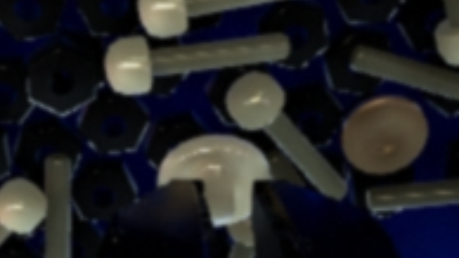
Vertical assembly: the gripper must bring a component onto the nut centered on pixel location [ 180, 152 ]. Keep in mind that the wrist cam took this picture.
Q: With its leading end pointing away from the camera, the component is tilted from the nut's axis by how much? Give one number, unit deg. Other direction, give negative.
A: -13
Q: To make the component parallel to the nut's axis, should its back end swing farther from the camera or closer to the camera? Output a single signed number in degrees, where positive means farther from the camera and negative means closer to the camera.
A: -13
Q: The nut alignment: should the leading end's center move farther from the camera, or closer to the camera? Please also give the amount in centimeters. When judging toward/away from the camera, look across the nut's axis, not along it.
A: 0.45 cm farther
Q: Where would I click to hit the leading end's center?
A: [213, 176]
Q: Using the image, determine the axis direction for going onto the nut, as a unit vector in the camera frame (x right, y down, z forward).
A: [-0.04, -0.53, 0.85]
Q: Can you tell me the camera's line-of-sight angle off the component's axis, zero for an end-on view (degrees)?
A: 43
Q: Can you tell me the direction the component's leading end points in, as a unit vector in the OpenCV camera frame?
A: [0.01, -0.71, 0.70]
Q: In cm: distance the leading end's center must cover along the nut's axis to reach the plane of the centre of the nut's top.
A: 1.51 cm
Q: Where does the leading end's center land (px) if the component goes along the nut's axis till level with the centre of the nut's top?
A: [197, 113]
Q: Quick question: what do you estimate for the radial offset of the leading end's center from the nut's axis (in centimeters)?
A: 0.54
